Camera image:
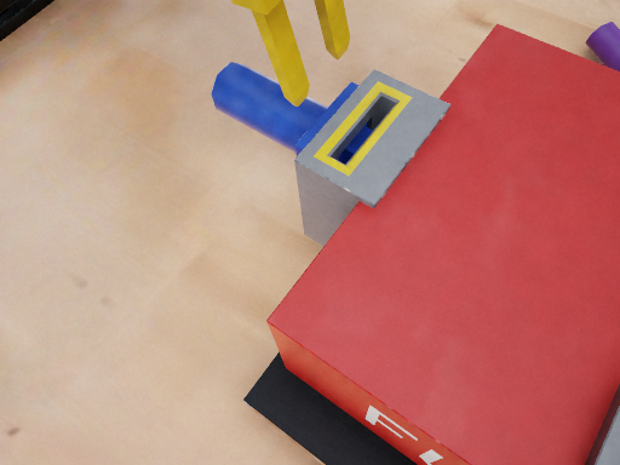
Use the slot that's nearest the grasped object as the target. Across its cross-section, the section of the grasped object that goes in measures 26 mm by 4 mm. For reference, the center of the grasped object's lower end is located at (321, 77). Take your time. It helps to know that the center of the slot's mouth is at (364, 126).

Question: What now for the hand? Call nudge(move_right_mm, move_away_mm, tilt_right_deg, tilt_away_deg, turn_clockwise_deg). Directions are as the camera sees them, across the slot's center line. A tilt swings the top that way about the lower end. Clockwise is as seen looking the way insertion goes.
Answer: nudge(12.4, -8.5, 10, 0, -1)
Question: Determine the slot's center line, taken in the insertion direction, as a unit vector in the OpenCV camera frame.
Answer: [0.05, 0.47, 0.88]
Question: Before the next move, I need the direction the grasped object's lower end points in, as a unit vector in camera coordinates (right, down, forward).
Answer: [0.22, 0.47, 0.86]
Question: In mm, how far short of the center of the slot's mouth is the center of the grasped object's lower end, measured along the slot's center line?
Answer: 10.8 mm
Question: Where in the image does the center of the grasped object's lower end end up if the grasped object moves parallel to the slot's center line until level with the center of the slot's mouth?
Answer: (322, 104)
